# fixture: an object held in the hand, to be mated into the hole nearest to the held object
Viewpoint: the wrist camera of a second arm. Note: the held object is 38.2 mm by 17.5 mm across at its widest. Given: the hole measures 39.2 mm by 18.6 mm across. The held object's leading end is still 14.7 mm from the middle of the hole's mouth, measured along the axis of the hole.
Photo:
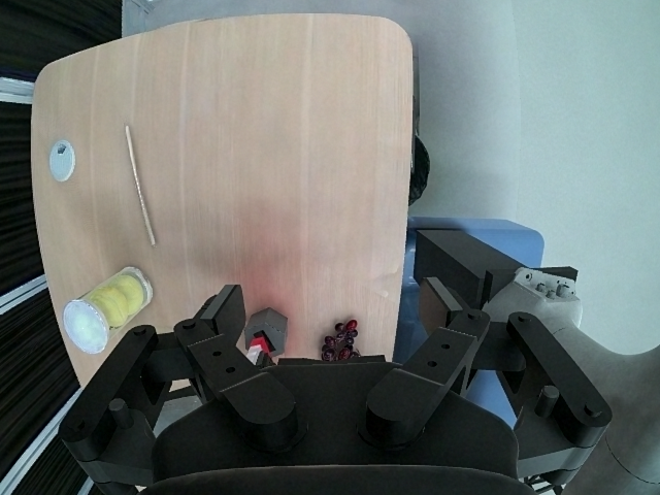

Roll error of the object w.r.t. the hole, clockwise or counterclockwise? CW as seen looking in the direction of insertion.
clockwise
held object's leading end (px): x=262, y=349
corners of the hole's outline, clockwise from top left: x=252, y=333, x=263, y=329, x=276, y=350, x=265, y=354
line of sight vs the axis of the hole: 34 deg
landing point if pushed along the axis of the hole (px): x=264, y=343
